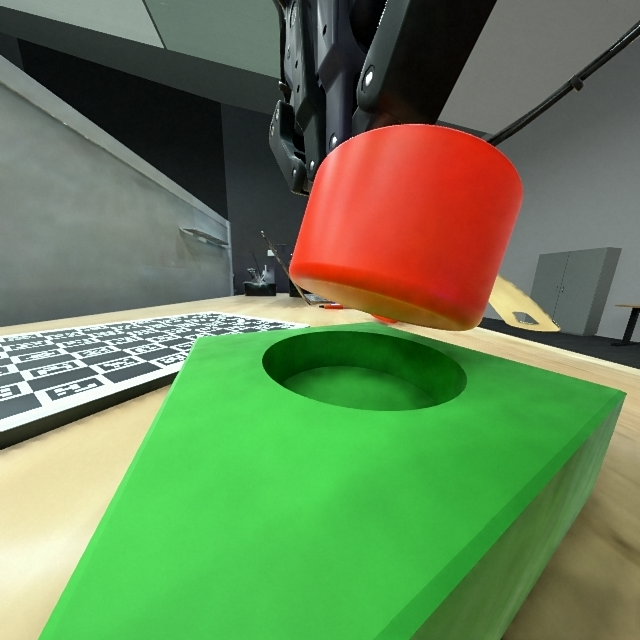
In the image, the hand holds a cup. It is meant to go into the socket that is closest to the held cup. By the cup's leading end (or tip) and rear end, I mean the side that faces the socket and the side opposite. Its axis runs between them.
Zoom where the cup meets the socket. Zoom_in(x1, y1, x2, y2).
zoom_in(230, 110, 620, 500)
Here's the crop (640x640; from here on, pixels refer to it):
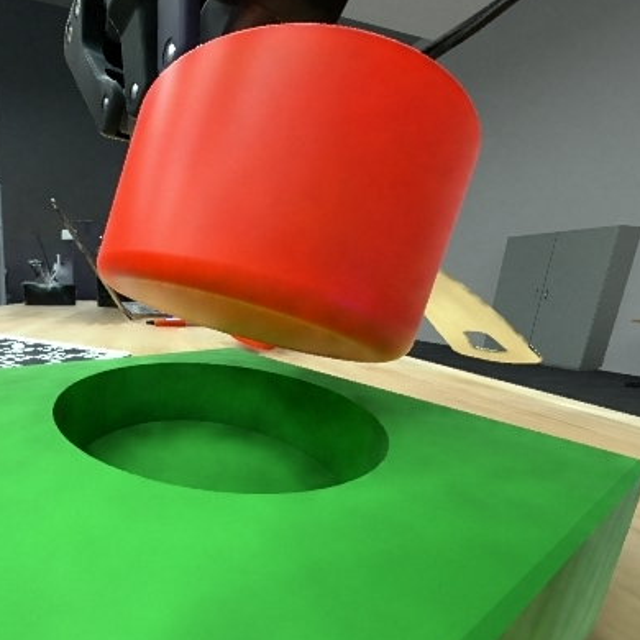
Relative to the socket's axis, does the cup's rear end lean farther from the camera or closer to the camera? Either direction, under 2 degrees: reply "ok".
Farther
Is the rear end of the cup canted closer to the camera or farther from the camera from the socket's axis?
Farther
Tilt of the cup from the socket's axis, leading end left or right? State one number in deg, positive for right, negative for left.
-14
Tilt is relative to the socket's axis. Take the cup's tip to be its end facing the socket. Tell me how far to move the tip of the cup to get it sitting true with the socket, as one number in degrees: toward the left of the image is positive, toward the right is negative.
-14°
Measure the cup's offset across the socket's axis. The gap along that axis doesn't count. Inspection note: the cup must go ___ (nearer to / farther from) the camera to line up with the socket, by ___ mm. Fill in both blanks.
Nearer to, 2 mm
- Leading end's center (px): (228, 323)
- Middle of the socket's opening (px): (205, 397)
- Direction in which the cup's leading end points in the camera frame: [-0.31, 0.95, 0.02]
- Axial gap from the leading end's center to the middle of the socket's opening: 17 mm
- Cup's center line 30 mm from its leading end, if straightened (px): (238, 174)
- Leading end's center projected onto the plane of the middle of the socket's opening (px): (223, 396)
